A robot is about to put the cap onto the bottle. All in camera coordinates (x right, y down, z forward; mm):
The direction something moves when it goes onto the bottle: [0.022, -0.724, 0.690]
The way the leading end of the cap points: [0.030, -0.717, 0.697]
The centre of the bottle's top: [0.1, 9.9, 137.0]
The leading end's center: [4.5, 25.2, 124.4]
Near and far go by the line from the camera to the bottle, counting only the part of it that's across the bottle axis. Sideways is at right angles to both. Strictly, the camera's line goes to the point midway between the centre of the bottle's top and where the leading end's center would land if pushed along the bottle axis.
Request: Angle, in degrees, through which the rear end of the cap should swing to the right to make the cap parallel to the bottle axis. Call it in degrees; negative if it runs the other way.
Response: 0
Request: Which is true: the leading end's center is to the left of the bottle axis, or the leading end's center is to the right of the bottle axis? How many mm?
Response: Right, 4.9 mm
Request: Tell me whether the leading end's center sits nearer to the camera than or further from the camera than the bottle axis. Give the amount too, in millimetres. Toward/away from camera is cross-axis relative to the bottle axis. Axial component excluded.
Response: Further, 1.5 mm
